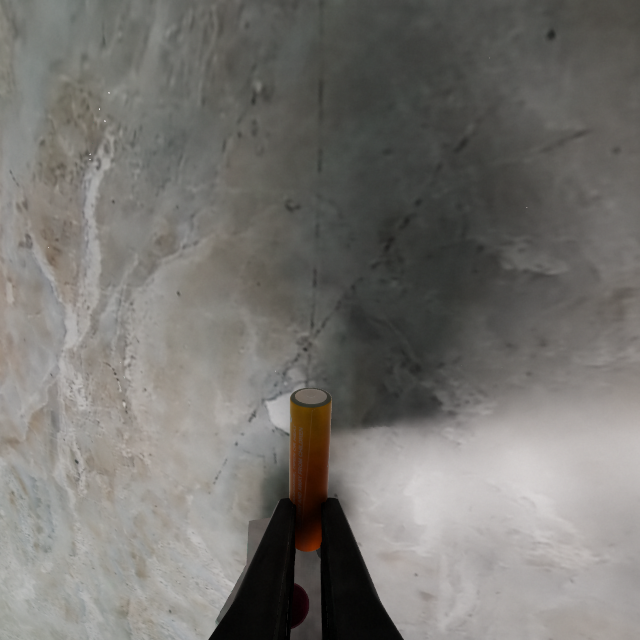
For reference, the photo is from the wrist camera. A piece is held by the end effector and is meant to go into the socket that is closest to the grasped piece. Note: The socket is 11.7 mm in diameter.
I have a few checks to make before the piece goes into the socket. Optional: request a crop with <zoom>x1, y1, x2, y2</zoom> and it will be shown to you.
<zoom>90, 310, 420, 640</zoom>
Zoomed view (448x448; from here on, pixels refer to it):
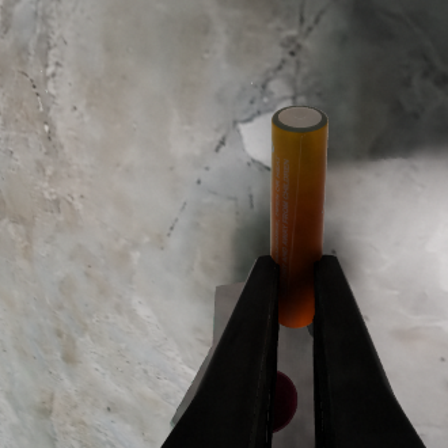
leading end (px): (295, 311)
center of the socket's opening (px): (267, 399)
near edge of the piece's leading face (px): (295, 334)
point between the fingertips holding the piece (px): (296, 290)
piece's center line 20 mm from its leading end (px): (297, 229)
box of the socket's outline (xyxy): [239, 371, 295, 431]
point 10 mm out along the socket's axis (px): (267, 363)
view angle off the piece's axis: 42 degrees
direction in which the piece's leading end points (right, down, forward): [-0.03, 0.96, 0.27]
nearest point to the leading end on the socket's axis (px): (268, 326)
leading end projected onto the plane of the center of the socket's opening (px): (292, 383)
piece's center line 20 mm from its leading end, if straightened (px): (297, 230)
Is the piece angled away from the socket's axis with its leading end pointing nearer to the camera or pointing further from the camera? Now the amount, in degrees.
1 degree nearer
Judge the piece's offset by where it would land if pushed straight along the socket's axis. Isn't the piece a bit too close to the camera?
No
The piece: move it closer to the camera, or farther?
Closer
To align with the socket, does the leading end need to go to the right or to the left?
left
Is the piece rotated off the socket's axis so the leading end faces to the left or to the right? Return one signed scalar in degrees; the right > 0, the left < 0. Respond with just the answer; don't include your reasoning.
0
